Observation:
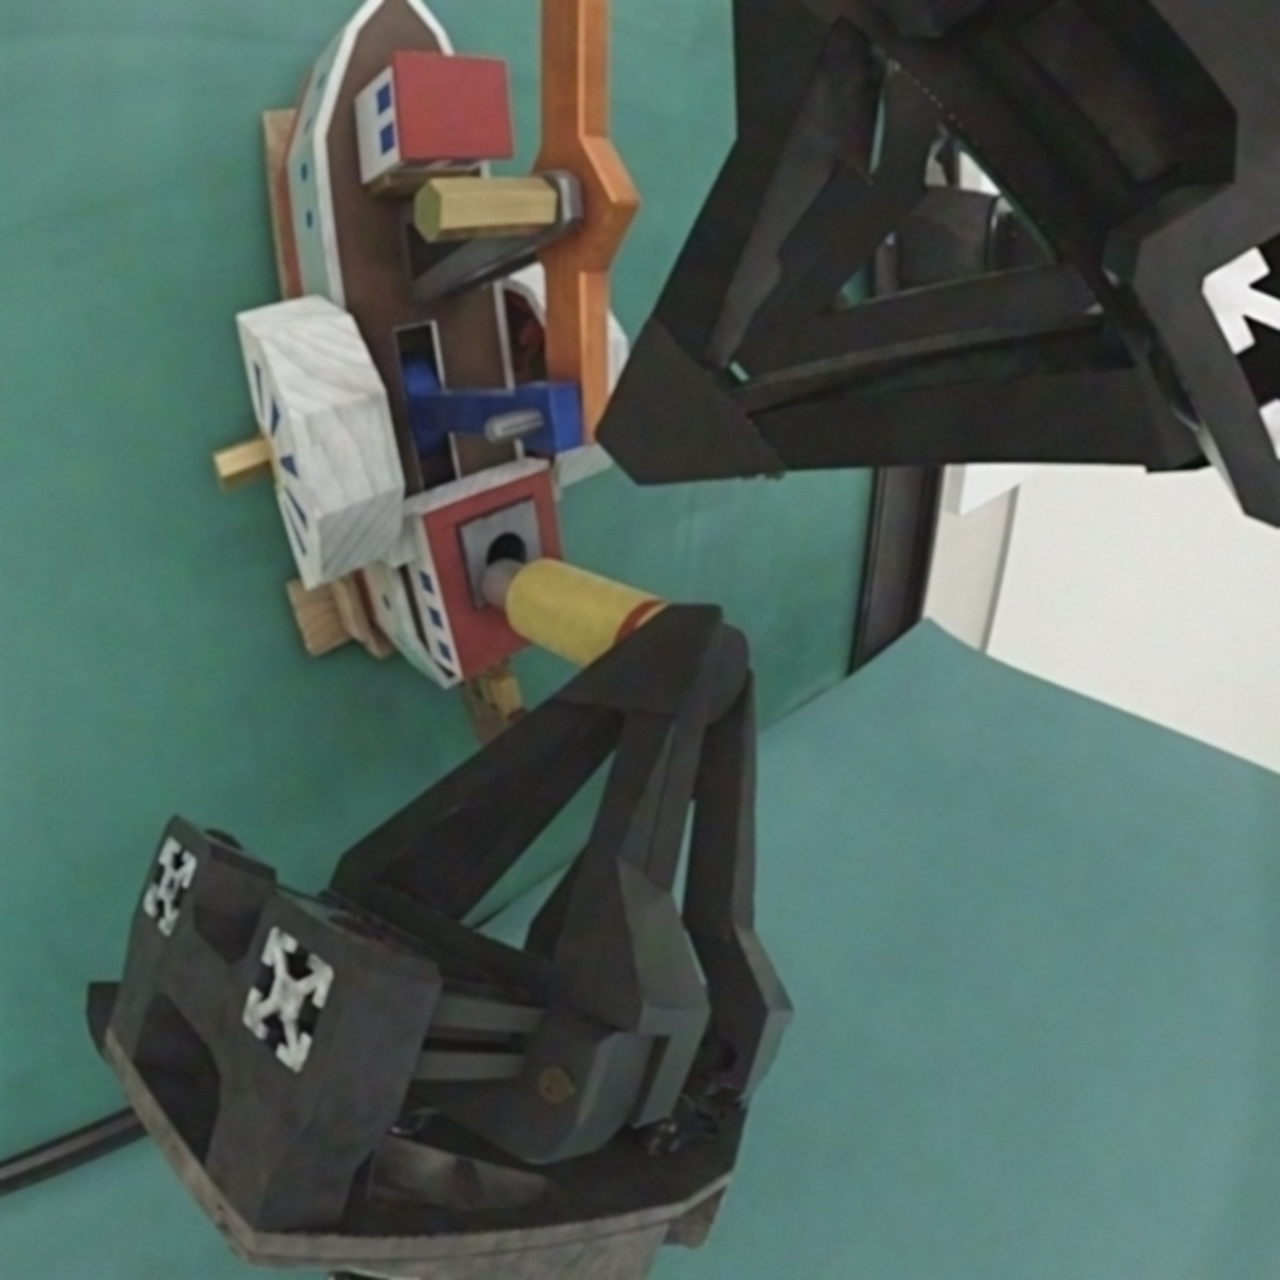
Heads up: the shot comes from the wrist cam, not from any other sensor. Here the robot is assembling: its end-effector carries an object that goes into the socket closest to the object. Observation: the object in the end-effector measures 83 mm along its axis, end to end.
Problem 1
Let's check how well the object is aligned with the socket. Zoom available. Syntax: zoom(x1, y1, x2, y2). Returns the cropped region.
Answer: zoom(410, 420, 640, 650)
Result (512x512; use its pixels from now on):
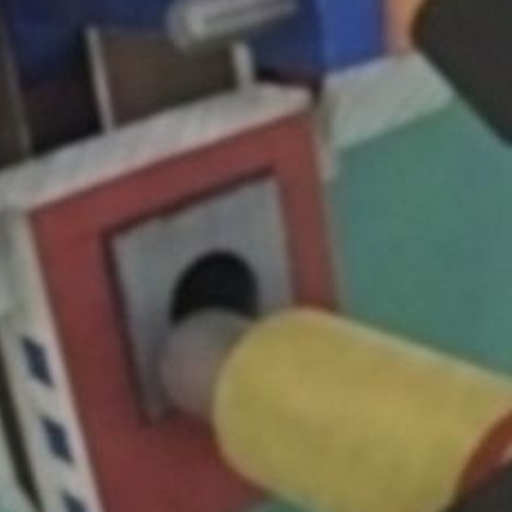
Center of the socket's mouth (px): (215,303)
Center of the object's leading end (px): (196,356)
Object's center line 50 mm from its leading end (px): (448,467)
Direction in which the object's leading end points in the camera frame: [-0.70, -0.30, 0.65]
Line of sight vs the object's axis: 36°
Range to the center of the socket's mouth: 19.2 cm
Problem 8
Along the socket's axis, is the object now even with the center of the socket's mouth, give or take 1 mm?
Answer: Yes
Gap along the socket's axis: 0.8 mm
